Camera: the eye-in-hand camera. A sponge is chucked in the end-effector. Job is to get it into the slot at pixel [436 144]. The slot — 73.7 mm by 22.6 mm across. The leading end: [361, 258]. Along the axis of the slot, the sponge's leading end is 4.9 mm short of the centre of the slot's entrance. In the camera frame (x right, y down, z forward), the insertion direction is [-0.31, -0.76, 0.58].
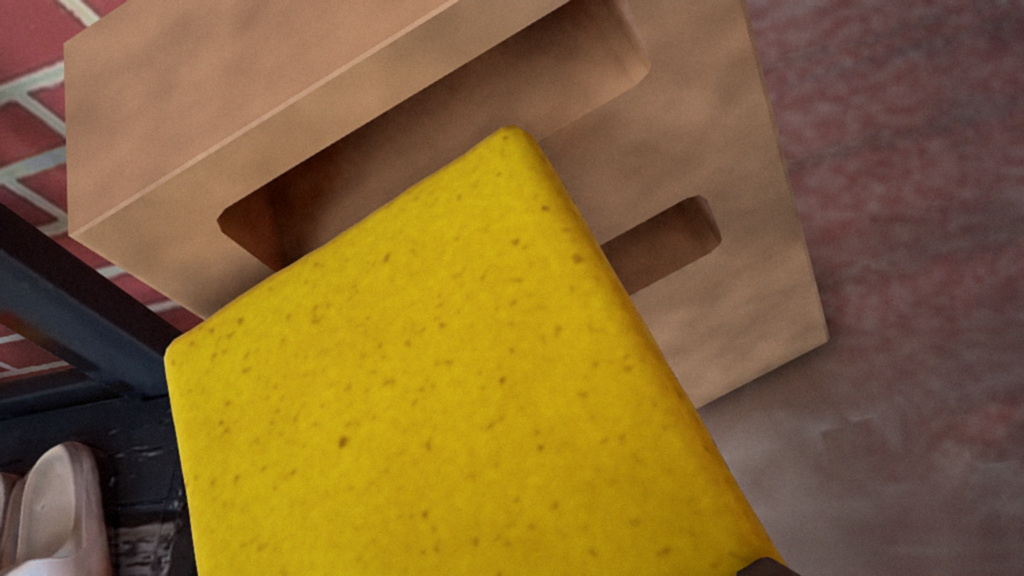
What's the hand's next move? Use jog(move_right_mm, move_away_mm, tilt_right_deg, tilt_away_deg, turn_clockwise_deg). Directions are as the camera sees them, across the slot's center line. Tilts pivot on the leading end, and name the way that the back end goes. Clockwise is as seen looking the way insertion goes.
jog(17.9, -15.5, -3, 0, 1)
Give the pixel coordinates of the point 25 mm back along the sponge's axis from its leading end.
[403, 373]
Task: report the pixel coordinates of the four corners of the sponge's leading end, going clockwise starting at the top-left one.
[159, 341], [511, 112], [555, 179], [234, 381]
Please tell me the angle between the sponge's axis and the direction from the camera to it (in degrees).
49
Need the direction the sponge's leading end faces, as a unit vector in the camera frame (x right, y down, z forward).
[-0.36, -0.73, 0.58]
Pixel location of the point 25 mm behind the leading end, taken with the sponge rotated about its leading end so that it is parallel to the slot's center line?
[395, 377]
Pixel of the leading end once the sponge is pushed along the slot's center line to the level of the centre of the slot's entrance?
[355, 238]
